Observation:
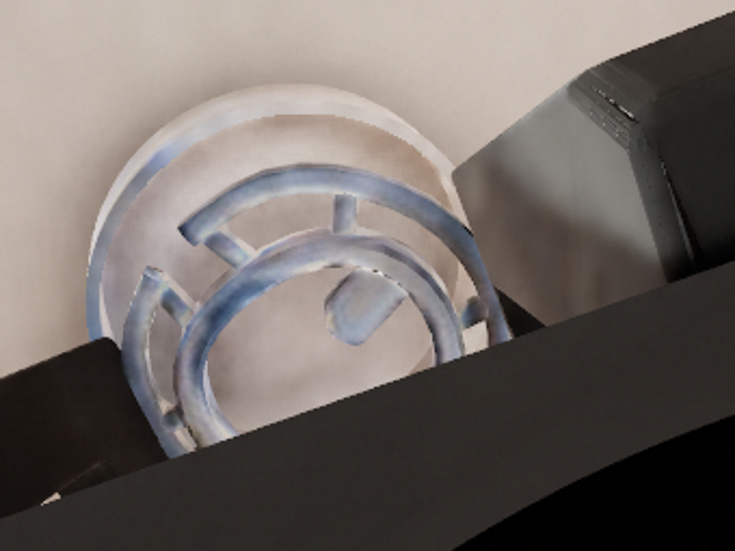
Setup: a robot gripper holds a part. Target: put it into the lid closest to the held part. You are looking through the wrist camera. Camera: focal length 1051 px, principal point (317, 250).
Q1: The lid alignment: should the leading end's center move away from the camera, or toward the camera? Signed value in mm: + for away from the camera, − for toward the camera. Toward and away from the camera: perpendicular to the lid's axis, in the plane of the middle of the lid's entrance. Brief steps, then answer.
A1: Leading end at (311, 353), lid at (296, 300)
Gap along the axis ≈ 17.3 mm
Pushed straight in, it lands at (284, 282)
Its miss has a component of 21.2 px toward the camera
Scale that way ≈ 7.79 px/mm
Offset = 21.2 / 7.79 = 2.7 mm
Answer: 2.7
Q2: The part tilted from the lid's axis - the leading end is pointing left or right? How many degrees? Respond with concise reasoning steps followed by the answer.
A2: Leading end at (311, 353)
10 mm back along its center line: (312, 405)
If it were straight, that would be at (332, 404)
The difference has a component of 18.8 px left
At about 11.03 px/mm, that's 18.8 / 11.03 = 1.7 mm
Its back end leans asin(1.7 / 10) = 10° that way, so its leading end points right
Answer: 10° right
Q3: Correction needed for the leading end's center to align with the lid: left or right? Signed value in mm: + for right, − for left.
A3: 0.5
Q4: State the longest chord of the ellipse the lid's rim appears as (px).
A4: 386
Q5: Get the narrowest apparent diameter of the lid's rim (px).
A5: 342
